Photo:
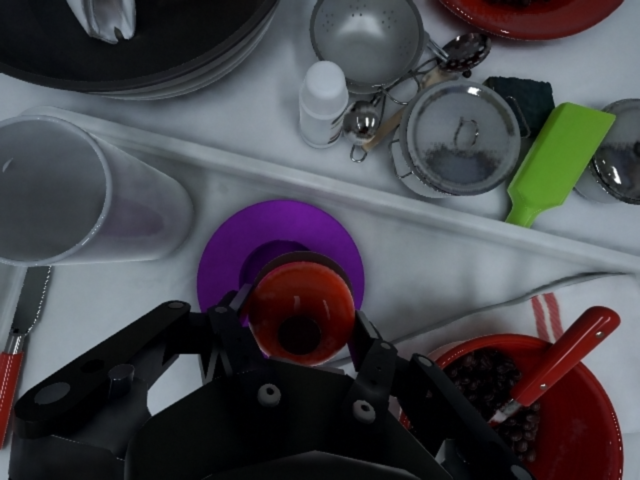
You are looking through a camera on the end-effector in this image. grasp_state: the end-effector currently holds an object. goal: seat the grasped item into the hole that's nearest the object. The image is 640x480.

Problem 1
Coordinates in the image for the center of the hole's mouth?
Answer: (281, 282)
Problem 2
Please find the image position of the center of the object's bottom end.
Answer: (303, 299)
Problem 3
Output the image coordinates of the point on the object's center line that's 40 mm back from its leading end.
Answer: (300, 334)
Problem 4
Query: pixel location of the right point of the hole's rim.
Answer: (324, 281)
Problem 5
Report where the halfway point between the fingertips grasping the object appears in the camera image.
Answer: (301, 303)
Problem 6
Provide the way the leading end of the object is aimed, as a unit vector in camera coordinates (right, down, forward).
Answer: [-0.03, -0.23, 0.97]
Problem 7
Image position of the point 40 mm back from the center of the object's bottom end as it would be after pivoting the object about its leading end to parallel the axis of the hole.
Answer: (301, 314)
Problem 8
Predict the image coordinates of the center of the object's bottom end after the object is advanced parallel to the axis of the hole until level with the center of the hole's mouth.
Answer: (304, 290)
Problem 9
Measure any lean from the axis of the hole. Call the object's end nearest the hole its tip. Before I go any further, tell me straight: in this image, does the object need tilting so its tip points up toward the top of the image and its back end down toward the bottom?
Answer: No
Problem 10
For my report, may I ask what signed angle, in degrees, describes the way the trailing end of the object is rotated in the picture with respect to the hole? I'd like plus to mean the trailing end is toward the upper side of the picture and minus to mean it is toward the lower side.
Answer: -16°
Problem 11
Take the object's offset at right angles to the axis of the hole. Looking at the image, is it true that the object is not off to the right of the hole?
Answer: No
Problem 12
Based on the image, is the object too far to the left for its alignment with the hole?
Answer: No
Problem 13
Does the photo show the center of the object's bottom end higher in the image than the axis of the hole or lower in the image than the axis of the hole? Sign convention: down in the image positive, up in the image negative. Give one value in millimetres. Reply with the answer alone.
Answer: 7.6
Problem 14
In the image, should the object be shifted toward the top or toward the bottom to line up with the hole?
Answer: Toward the top
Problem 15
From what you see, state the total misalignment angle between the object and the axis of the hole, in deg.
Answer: 16°
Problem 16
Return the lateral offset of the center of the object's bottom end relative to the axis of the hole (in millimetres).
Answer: 20.2 mm
